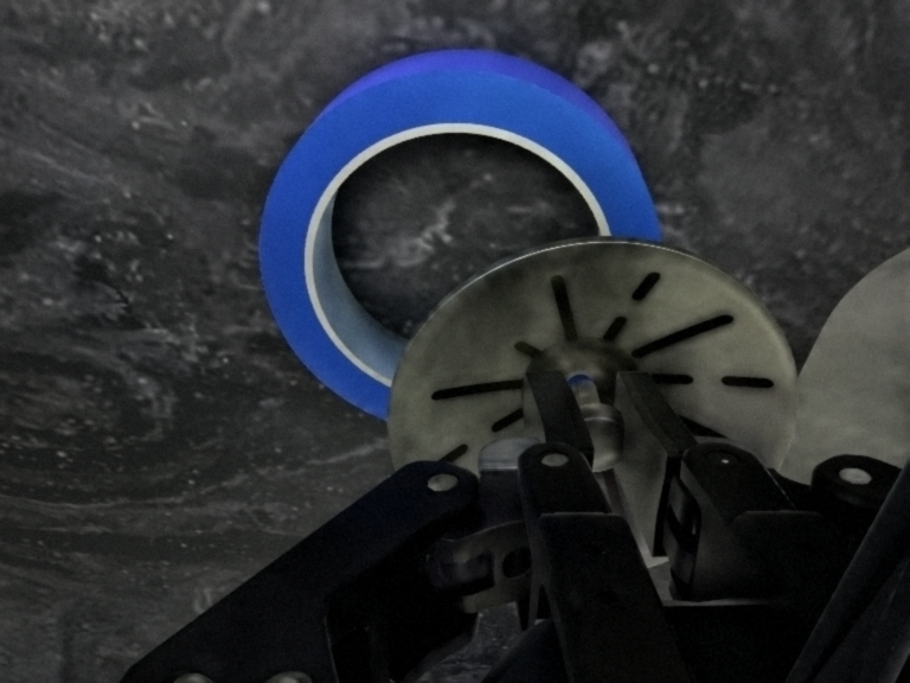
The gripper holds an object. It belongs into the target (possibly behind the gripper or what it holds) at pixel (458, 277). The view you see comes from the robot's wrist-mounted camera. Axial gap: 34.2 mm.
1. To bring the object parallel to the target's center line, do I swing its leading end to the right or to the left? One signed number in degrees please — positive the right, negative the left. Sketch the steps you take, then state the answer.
Leading end at [578, 384]
20 mm back along its center line: [591, 436]
If it were straight, that would be at [586, 439]
The difference has a component of 5.4 px to the right
At about 4.89 px/mm, that's 5.4 / 4.89 = 1.1 mm
Its back end leans asin(1.1 / 20) = 3° that way, so its leading end points to the left
Answer: +3
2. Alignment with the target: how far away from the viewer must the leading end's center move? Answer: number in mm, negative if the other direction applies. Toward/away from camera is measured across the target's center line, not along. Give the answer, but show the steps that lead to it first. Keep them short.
Leading end at [578, 384], target at [458, 277]
Gap along the axis ≈ 34.2 mm
Pushed straight in, it lands at [569, 311]
Its miss has a component of 35.8 px away from the viewer
Scale that way ≈ 3.37 px/mm
Offset = 35.8 / 3.37 = 10.6 mm
Answer: -10.6
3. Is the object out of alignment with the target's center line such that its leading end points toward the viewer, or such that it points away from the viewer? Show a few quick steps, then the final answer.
If it were straight, the object would be seen about 35° from end-on
It's seen about 33° from end-on
Its back end leans 35 - 33 = 2° toward the viewer, so its leading end points away from the viewer
Answer: Away
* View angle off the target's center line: 27°
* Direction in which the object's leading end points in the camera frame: [0.00, -0.49, 0.87]
